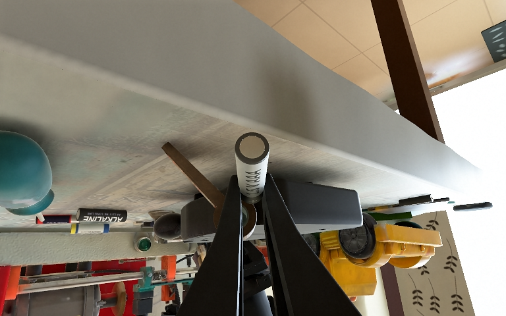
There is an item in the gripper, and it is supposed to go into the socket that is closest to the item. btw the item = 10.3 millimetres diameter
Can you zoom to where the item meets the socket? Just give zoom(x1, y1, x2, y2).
zoom(210, 150, 310, 250)
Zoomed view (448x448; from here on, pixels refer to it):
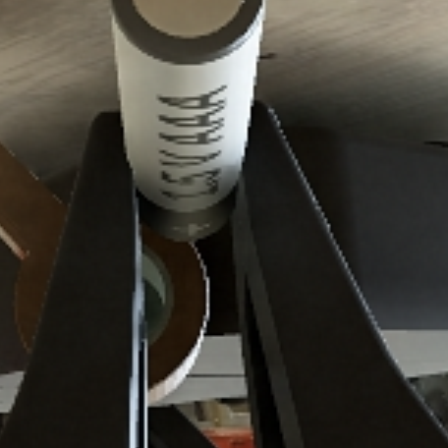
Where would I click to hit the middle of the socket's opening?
(111, 297)
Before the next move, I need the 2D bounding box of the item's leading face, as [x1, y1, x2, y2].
[132, 145, 236, 245]
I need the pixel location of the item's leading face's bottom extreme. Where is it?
(184, 245)
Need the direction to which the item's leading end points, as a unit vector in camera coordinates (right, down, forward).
[-0.01, 0.42, 0.91]
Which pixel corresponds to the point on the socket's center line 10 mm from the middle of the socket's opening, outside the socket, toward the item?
(107, 285)
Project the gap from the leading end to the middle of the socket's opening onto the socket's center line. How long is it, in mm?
Unclear from nearly end-on: about 8 to 23 mm. A look from the side would help.
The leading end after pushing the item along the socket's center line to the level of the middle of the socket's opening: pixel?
(182, 230)
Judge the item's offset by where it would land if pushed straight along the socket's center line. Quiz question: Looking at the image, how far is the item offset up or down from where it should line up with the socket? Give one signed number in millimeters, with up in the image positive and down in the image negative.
+7.3 mm
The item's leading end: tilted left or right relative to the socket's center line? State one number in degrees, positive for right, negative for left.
1
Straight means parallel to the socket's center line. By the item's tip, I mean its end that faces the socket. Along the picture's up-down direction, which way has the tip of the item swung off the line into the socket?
Downward
